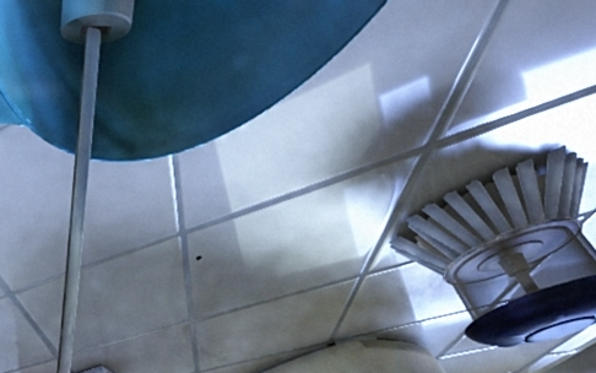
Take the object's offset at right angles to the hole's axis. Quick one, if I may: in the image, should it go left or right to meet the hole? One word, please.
right
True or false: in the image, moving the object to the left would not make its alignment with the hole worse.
False
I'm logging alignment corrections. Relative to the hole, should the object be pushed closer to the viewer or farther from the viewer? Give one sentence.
It should be pushed farther from the viewer.
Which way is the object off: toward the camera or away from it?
Toward the camera, 4.1 mm.
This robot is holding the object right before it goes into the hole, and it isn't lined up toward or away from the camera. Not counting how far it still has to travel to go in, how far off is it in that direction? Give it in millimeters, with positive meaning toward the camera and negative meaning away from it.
+4.1 mm
